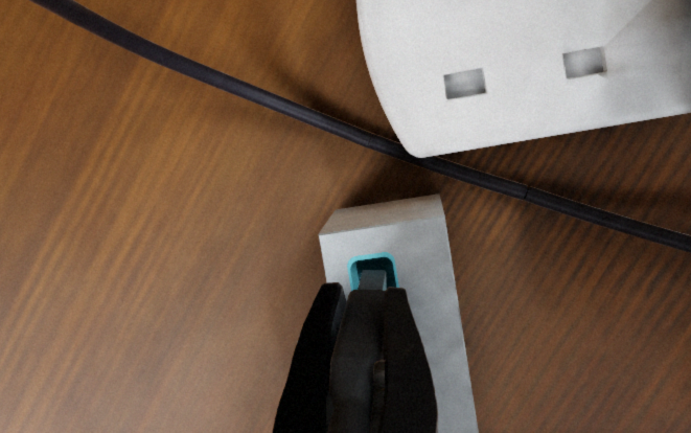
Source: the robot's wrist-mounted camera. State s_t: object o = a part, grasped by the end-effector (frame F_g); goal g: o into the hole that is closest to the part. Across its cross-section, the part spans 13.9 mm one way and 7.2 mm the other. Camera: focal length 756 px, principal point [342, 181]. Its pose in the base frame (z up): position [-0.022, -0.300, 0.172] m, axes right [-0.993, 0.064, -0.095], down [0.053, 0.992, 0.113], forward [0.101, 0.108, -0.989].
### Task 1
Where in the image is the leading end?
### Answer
[374, 299]
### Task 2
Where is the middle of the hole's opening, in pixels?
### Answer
[376, 297]
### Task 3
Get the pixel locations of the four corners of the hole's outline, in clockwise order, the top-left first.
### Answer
[348, 261], [391, 255], [404, 332], [361, 337]
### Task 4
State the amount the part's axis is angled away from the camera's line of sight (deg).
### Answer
25°
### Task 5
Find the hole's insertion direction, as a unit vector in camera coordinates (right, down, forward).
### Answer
[0.09, -0.11, 0.99]
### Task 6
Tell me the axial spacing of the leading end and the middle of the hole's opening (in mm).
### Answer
2 mm
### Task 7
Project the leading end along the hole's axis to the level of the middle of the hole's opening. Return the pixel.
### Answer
[375, 296]
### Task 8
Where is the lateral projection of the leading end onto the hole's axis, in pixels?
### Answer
[375, 300]
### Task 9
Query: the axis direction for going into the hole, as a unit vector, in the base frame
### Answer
[0.00, 0.00, -1.00]
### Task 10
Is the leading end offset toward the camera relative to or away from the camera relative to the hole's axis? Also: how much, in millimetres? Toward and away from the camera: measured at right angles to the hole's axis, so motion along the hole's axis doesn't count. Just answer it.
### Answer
0 mm
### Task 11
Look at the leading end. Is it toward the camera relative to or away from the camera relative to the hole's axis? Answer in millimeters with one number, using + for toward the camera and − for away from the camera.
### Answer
0
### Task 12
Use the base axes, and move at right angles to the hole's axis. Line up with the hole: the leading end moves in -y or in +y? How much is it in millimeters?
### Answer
0 mm
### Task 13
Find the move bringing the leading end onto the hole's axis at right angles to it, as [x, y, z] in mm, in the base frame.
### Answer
[-0.2, 0.1, 0.0]
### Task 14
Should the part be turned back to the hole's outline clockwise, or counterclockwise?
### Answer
counterclockwise
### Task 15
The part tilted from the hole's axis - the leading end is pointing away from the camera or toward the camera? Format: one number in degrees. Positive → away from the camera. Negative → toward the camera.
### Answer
-10
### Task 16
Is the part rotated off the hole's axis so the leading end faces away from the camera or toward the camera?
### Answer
toward
